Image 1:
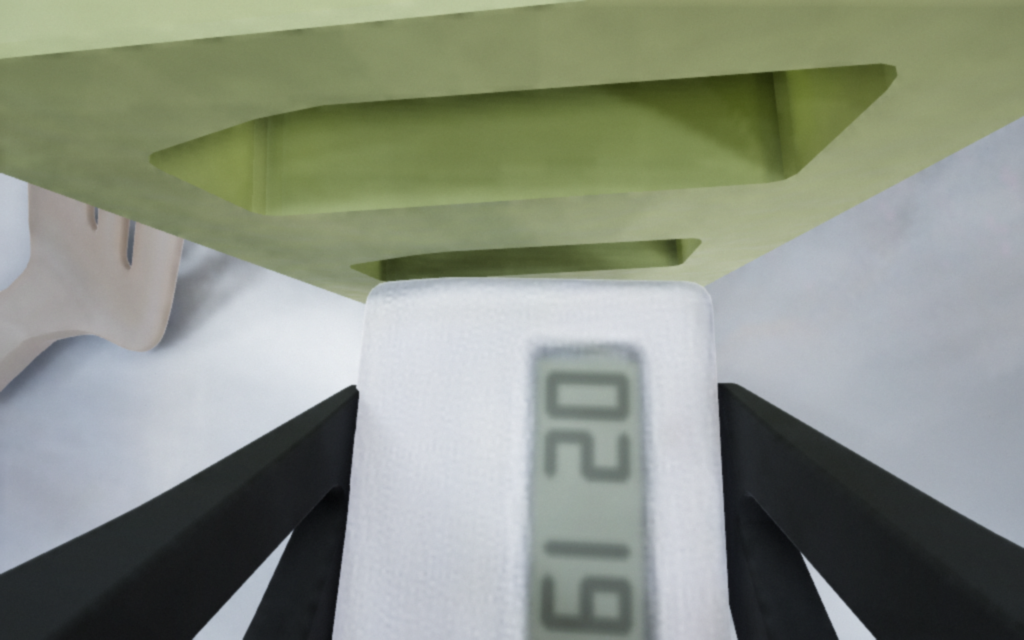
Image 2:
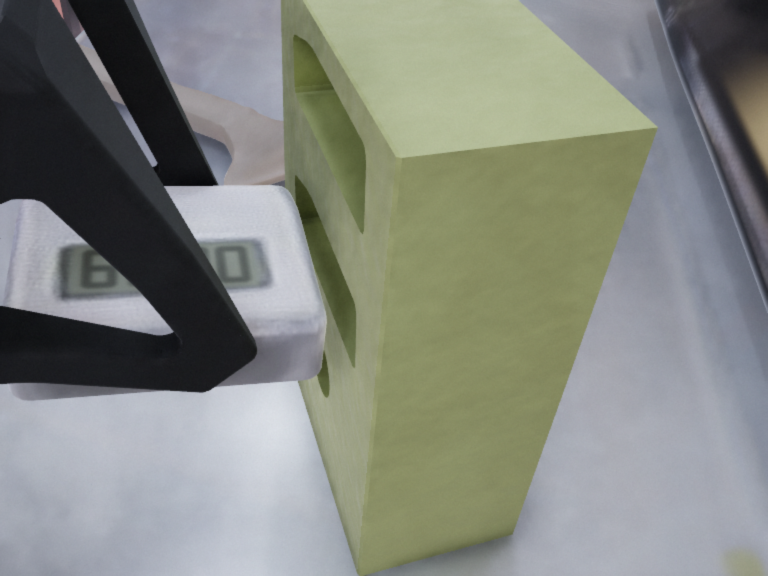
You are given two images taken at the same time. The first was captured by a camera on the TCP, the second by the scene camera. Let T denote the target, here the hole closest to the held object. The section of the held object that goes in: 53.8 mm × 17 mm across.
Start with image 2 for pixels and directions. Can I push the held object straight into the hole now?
No. Swing the held object's rear end 6 degrees down in the image, pivoting on its leading end. Shift the held object 2 mm up in the image and 1 mm away from the camera. Then guide it straight in.
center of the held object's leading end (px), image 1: (535, 288)
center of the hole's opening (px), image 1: (522, 262)
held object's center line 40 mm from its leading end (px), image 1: (528, 555)
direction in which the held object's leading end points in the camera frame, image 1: [0.04, -0.98, 0.20]
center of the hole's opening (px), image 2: (322, 257)
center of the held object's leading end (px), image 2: (305, 266)
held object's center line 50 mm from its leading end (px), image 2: (66, 276)
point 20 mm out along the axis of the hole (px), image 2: (234, 270)
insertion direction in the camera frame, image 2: [0.95, -0.16, 0.27]
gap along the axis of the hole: 4 mm
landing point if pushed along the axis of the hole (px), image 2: (324, 263)
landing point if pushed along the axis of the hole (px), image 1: (534, 262)

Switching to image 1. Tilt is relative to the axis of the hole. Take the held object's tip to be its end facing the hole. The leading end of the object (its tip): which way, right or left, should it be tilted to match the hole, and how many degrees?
Left, 4°

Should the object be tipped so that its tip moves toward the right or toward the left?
Its tip should move toward the left.

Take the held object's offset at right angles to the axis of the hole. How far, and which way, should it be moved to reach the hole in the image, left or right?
2 mm left

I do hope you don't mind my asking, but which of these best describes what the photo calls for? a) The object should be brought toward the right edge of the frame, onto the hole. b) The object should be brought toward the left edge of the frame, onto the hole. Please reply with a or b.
b

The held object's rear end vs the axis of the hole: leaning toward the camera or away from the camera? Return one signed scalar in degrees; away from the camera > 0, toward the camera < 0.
-5

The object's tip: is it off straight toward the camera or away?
Away, by 5°.
